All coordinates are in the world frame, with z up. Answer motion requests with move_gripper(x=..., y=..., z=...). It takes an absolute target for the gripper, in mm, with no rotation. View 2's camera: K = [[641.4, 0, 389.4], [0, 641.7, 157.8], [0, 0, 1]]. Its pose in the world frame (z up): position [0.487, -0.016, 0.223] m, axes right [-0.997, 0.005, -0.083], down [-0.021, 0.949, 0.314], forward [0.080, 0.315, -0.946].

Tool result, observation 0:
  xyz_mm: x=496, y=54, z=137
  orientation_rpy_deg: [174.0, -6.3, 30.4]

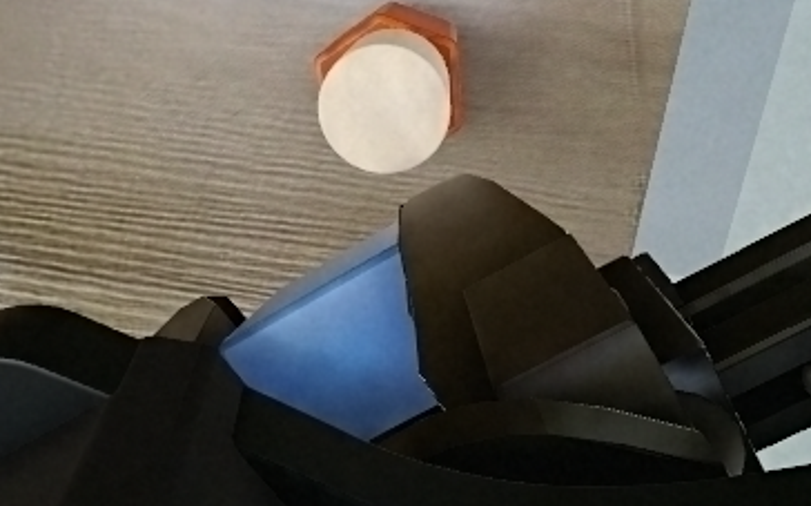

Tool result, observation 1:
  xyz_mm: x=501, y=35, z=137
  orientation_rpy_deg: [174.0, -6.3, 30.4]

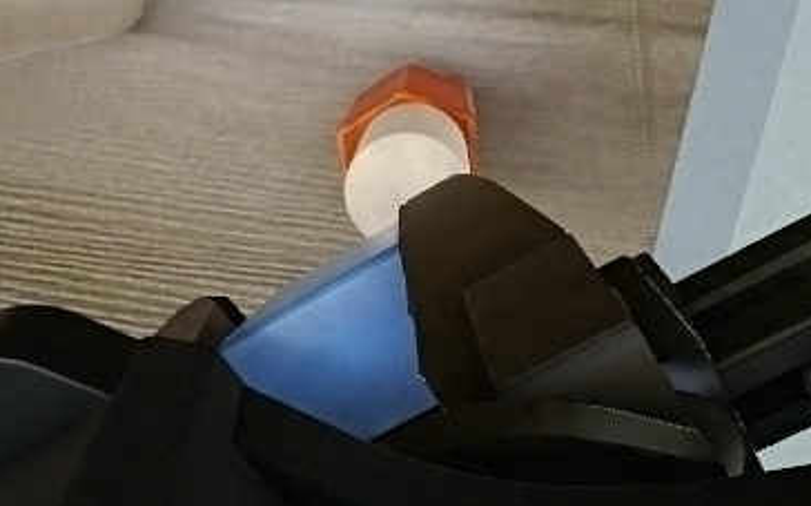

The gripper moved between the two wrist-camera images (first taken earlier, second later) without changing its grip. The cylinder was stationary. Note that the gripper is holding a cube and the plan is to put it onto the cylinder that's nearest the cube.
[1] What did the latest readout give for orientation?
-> [174.0, -6.3, 30.4]

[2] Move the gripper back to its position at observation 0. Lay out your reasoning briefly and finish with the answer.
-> Now at x=501, y=35, z=137
Move by x=-5, y=19, z=0
x: 501 - 5 = 496
y: 35 + 19 = 54
z: 137 + 0 = 137
Final answer: move_gripper(x=496, y=54, z=137)

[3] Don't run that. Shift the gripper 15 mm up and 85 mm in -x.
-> move_gripper(x=416, y=35, z=152)
